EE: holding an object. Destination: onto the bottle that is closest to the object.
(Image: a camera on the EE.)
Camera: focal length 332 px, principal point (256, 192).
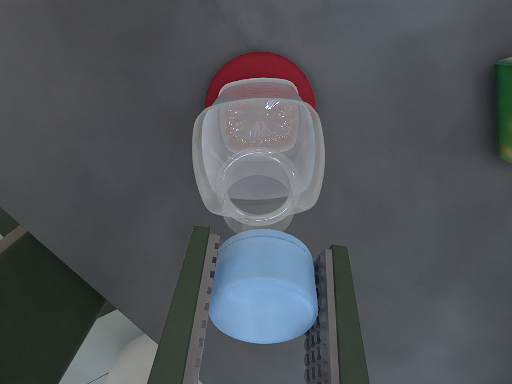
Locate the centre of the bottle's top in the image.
(258, 188)
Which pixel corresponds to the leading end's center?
(263, 264)
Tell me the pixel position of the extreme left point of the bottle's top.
(215, 189)
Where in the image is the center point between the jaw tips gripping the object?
(265, 261)
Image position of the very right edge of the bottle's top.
(301, 188)
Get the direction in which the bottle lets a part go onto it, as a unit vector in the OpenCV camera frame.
[0.01, -0.41, 0.91]
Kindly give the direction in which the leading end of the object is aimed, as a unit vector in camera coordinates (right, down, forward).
[0.03, -0.60, 0.80]
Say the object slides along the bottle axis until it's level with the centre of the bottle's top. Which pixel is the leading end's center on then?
(262, 218)
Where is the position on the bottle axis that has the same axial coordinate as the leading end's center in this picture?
(257, 228)
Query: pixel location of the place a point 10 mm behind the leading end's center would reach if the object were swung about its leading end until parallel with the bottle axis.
(263, 284)
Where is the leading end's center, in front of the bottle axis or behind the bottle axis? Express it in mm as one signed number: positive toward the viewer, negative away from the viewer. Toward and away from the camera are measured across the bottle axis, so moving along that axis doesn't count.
-13.2
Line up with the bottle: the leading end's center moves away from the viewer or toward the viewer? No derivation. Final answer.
toward
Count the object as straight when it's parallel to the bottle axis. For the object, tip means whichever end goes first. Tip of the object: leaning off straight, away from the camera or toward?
Toward
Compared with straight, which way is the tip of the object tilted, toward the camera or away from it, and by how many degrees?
Toward the camera, 12.4°
